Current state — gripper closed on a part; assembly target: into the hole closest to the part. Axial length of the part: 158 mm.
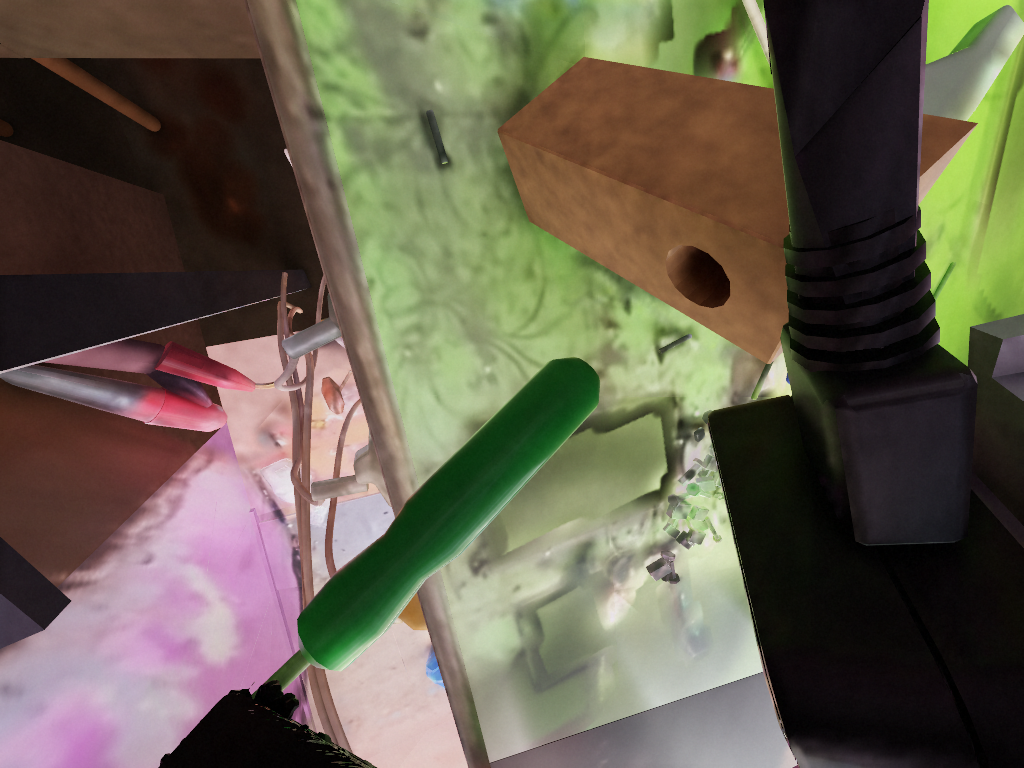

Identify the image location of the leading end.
[584, 371]
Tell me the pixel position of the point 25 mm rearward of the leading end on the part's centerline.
[517, 439]
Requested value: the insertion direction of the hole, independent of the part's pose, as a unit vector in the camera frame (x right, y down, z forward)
[0.75, -0.67, 0.05]
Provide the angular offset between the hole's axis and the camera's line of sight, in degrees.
57
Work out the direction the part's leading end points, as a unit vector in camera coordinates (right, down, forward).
[0.70, -0.66, 0.28]
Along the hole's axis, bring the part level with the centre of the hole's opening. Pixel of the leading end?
[678, 287]
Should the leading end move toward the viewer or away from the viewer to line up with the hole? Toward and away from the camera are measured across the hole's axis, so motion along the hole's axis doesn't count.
Toward
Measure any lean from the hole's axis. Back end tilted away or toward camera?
toward
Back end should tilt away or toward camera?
away
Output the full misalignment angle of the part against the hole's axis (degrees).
14
